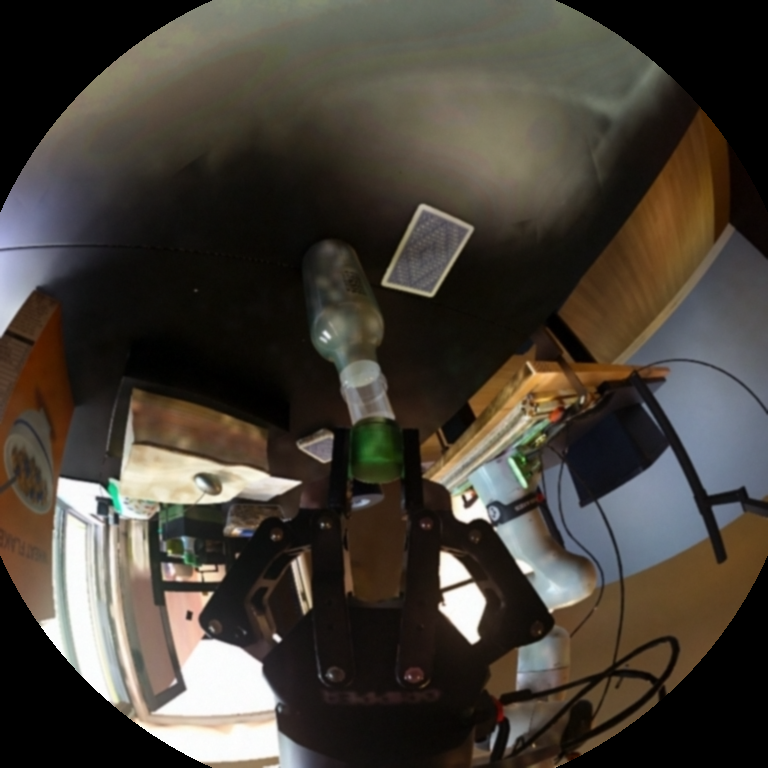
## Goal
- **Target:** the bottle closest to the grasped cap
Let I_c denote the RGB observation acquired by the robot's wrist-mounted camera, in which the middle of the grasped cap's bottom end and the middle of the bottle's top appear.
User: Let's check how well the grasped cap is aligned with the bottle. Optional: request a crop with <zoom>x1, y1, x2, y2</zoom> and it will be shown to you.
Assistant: <zoom>320, 390, 430, 500</zoom>
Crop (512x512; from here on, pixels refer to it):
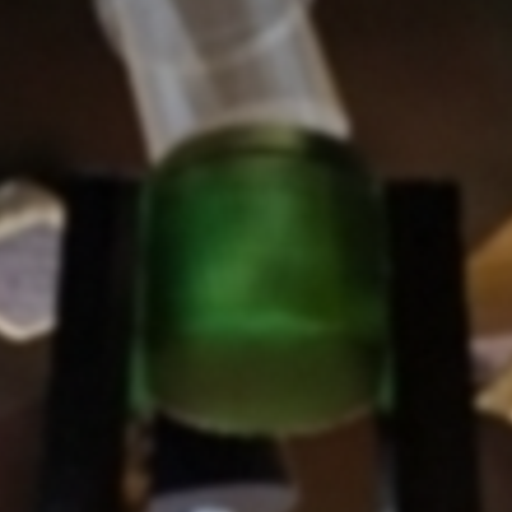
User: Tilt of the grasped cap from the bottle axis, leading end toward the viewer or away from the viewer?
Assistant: Away
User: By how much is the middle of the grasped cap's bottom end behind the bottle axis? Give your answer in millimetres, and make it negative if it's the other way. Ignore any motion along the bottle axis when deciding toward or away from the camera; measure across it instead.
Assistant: 2.2
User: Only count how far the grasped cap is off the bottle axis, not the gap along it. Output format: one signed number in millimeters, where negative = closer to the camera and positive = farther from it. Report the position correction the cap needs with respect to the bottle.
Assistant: -2.2
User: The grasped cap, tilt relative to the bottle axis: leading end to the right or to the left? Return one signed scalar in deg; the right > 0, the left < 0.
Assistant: 15
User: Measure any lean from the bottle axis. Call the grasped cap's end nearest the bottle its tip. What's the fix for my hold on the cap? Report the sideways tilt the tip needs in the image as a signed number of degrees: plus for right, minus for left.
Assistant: -15°
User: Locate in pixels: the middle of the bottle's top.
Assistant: [253, 154]
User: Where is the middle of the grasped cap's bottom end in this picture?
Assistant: [266, 194]
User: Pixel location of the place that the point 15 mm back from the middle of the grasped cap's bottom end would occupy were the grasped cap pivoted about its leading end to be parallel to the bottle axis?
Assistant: [305, 322]
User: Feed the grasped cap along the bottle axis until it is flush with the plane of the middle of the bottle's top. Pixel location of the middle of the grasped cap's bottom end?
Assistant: [257, 164]
